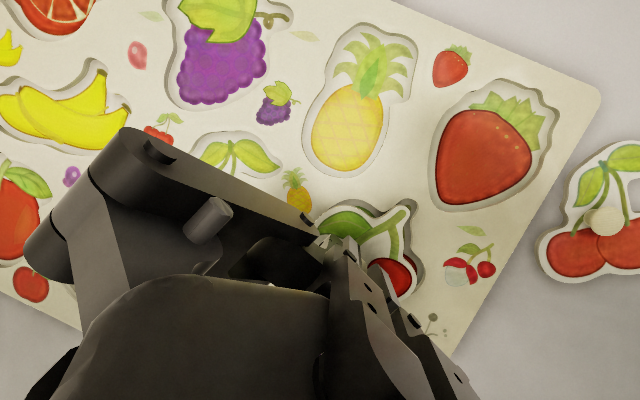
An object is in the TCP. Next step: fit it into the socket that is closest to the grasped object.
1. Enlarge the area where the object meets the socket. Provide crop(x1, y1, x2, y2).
crop(220, 120, 500, 400)
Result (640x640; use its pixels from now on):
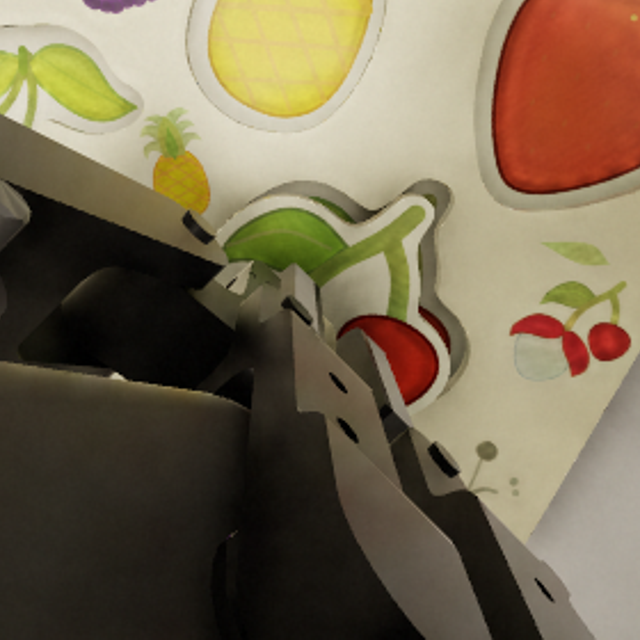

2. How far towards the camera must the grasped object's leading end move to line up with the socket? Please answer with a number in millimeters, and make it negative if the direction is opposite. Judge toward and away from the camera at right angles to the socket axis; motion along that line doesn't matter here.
1

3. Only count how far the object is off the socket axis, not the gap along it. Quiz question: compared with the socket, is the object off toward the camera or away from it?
Away from it

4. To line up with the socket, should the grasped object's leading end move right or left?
Right

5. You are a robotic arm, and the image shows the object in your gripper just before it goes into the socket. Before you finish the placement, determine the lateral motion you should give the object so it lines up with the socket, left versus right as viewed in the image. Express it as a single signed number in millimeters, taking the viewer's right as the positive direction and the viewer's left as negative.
+4 mm
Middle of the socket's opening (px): x=307, y=318
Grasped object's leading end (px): x=289, y=326
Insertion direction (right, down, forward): [0.10, -0.14, 0.99]
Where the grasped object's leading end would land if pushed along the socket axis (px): x=289, y=324
